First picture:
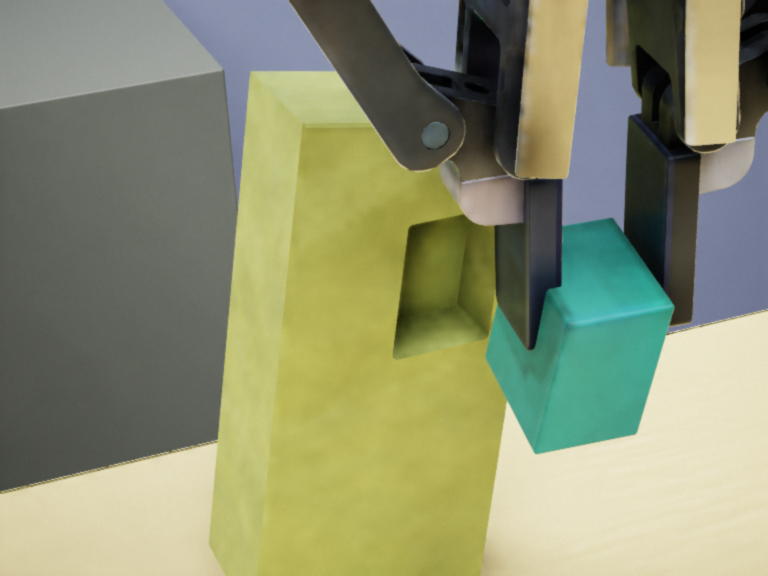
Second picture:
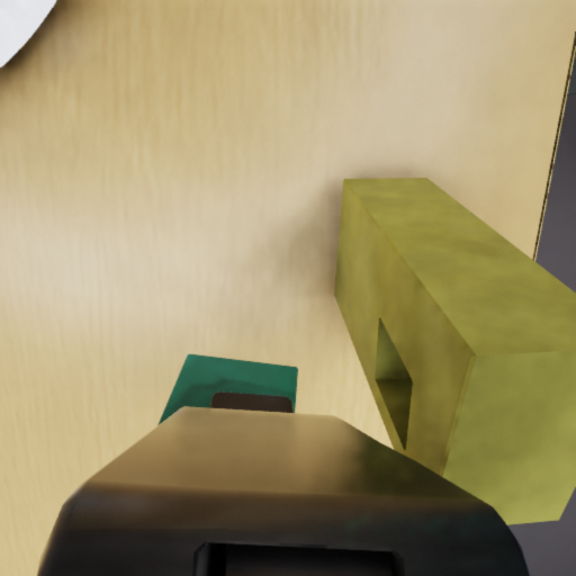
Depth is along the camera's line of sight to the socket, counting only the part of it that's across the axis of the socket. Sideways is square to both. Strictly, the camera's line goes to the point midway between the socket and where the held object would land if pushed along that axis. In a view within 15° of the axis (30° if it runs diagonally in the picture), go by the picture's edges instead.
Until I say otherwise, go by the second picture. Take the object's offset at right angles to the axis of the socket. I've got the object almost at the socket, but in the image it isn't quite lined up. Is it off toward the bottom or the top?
bottom
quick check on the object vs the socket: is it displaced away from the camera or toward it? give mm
toward the camera, 4.4 mm
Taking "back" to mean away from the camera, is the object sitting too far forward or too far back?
too far forward
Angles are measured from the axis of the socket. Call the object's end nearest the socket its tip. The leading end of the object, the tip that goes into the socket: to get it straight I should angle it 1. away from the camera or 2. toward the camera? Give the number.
1
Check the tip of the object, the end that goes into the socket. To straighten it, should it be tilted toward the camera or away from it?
Away from it
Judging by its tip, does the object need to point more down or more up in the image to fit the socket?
up
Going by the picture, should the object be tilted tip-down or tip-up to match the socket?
tip-up
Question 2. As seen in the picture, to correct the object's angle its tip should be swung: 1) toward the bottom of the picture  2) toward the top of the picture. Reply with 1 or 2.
2
